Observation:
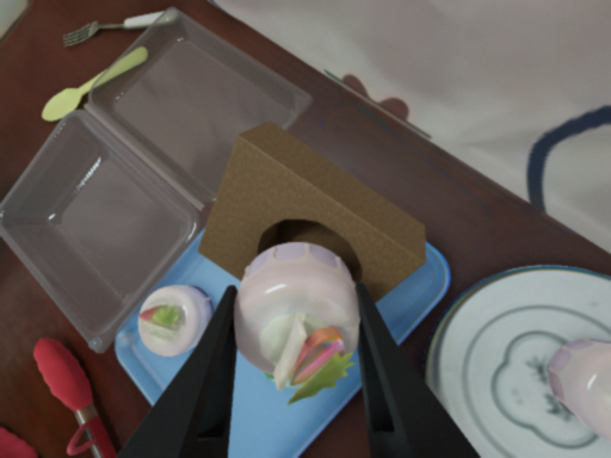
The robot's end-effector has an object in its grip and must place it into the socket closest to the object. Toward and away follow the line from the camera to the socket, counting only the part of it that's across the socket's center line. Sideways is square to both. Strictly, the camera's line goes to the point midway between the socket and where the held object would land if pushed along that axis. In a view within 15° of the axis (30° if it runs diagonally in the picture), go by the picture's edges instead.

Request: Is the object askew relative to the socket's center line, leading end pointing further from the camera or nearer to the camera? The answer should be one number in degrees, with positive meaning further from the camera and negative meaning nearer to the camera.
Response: 16
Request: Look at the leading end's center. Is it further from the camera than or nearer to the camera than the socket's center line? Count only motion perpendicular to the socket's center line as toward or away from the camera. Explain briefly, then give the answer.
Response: Leading end at (297,291), socket at (306,267)
Gap along the axis ≈ 14.4 mm
Pushed straight in, it lands at (305,276)
Its miss has a component of 8.4 px further from the camera
Scale that way ≈ 1.13 px/mm
Offset = 8.4 / 1.13 = 7.4 mm
=> further
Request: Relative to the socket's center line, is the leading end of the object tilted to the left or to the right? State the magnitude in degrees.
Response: left, 16 degrees
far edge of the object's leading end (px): (280,332)
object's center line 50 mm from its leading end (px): (296,361)
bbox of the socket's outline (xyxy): [257, 219, 362, 307]
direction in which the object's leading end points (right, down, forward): [-0.02, -0.40, 0.92]
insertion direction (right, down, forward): [0.33, -0.50, 0.80]
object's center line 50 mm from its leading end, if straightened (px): (258,367)
